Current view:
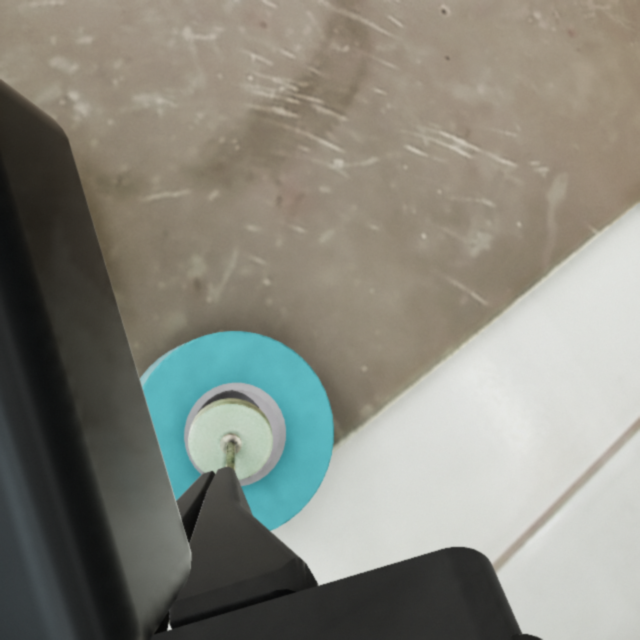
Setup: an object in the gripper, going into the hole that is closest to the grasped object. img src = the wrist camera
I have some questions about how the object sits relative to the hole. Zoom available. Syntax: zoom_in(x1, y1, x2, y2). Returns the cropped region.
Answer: zoom_in(170, 360, 340, 530)
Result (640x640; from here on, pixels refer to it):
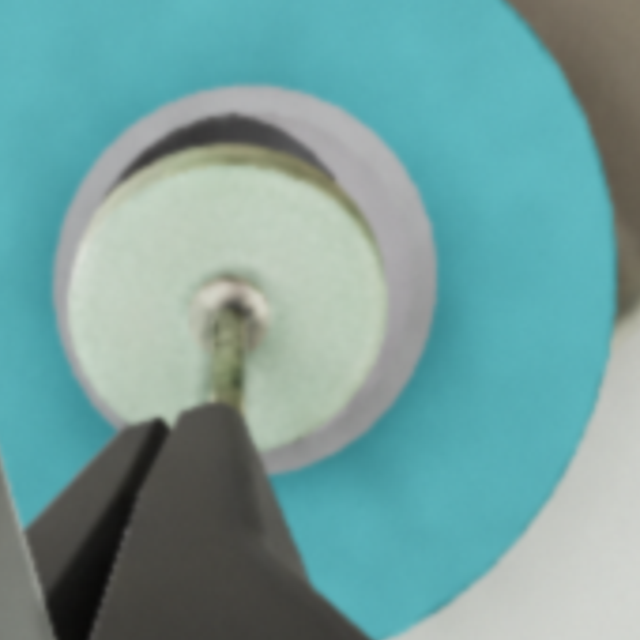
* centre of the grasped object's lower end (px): (229, 287)
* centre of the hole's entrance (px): (249, 280)
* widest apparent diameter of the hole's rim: 341 px
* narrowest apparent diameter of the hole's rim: 327 px
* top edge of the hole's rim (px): (250, 111)
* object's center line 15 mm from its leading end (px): (228, 373)
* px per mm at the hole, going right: 13.1
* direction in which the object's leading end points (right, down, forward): [-0.11, -0.25, 0.96]
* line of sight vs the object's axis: 23.0 deg

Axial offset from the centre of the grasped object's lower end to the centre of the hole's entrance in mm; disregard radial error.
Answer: Unclear from nearly end-on: roughly 0 to 17 mm. A look from the side would help.
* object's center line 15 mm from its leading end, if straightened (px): (269, 299)
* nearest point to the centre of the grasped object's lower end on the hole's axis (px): (260, 283)
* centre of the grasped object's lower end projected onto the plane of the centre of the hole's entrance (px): (217, 283)

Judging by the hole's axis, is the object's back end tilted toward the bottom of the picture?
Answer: yes

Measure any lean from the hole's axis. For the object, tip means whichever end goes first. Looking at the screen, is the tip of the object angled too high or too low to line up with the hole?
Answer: Too high

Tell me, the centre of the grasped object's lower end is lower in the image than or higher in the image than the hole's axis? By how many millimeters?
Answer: lower, 0.2 mm

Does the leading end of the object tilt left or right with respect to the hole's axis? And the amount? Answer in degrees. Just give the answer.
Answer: right, 10.0 deg

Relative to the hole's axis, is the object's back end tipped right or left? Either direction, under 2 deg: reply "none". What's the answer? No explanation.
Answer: left
